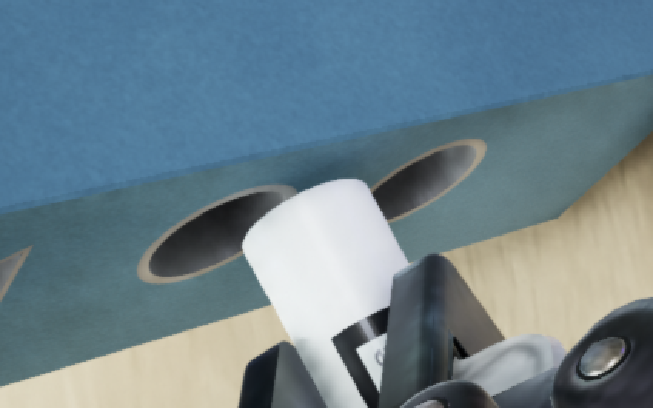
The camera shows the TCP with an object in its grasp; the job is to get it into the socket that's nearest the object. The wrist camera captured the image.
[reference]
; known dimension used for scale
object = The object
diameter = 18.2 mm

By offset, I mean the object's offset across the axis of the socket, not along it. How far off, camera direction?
2.6 mm too far from the camera.
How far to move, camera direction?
2.6 mm toward the camera.
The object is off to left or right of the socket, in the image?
Right
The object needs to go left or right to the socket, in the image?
Left
